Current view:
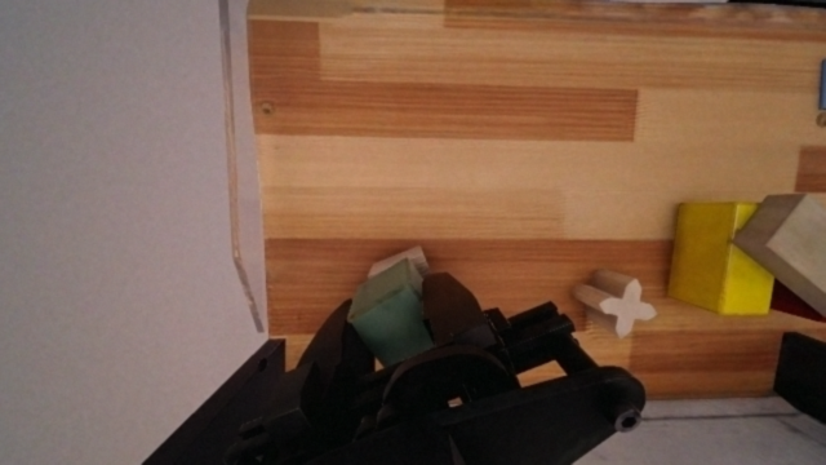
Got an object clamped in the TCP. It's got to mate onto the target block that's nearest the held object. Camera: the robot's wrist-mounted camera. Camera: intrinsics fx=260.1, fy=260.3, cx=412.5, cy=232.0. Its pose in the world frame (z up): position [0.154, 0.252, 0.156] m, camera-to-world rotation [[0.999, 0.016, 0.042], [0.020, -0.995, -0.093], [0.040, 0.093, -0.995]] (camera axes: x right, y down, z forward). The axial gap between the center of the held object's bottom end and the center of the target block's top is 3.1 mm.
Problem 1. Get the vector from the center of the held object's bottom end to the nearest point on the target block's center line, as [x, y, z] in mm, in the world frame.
[3.5, 0.7, 0.0]
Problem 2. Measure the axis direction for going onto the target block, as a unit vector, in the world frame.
[0.00, 0.00, -1.00]
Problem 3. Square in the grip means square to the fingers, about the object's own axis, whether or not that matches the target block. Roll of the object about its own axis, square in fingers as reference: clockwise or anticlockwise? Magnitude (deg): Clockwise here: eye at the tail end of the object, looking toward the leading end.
Anticlockwise, 8°
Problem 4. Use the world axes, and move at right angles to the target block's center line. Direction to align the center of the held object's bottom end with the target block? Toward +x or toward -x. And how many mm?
+x, 3.5 mm
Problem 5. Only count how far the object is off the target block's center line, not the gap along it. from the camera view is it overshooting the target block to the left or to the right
to the left
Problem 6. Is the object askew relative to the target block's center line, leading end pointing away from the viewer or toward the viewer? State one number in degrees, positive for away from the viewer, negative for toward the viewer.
-9
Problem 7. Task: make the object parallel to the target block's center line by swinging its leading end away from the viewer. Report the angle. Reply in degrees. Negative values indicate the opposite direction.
9
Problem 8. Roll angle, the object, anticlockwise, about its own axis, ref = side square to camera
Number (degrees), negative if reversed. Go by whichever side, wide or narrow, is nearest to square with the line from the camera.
33
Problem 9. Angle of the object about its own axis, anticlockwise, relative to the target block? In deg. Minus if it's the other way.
11
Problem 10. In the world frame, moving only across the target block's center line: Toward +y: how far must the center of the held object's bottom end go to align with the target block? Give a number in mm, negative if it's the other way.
0.7
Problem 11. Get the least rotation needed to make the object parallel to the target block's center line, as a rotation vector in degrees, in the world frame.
[-9, -1, 0]
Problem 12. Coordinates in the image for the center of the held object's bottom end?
(398, 294)
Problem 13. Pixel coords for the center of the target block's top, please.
(405, 291)
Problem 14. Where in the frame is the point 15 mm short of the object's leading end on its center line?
(398, 311)
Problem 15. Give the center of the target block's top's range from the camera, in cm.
13.4 cm
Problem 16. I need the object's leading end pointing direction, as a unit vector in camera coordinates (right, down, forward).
[-0.05, -0.24, 0.97]
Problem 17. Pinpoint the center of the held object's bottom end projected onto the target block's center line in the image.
(406, 293)
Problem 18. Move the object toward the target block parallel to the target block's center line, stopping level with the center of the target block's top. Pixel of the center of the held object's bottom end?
(398, 292)
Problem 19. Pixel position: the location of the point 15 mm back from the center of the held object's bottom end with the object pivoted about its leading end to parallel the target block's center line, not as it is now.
(398, 306)
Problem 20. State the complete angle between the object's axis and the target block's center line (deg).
9°
